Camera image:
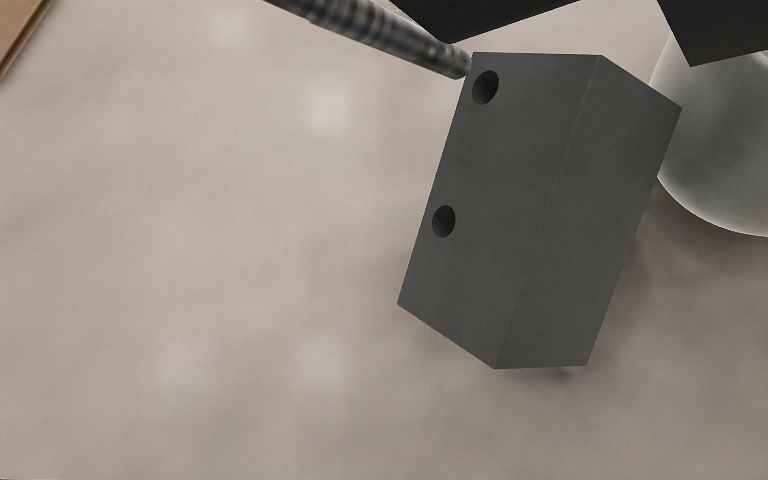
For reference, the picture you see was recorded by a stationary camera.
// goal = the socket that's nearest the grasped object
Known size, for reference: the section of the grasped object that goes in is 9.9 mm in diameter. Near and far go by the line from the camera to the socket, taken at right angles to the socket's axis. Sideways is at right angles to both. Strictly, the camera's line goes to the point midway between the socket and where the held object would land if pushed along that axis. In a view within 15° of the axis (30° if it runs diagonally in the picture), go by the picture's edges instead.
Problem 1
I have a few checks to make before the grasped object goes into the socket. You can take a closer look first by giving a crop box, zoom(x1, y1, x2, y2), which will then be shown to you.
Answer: zoom(360, 0, 530, 170)
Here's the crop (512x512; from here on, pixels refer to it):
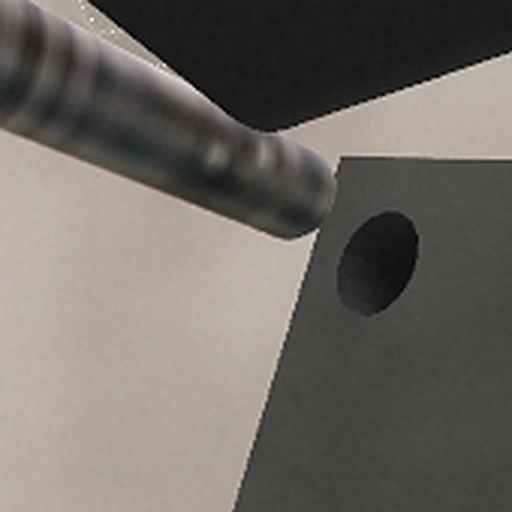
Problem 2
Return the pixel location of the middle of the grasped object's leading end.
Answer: (310, 201)
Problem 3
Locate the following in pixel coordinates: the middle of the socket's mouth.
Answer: (376, 263)
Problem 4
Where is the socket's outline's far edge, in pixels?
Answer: (344, 248)
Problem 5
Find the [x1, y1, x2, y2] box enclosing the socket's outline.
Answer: [336, 211, 418, 315]
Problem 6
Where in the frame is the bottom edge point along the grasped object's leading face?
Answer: (290, 243)
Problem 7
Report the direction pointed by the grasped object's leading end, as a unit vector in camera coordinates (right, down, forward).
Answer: [0.80, 0.13, 0.58]
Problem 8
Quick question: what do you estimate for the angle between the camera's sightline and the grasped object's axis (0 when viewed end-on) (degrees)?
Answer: 52 degrees
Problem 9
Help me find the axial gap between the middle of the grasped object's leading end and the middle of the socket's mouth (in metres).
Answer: 0.0114 m
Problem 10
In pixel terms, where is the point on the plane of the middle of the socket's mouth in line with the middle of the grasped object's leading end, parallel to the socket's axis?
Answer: (388, 238)
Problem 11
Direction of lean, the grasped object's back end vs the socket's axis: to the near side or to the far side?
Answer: Far side
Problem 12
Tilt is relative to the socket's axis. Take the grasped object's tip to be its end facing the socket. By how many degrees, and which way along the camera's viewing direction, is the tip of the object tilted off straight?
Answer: 2° toward the camera
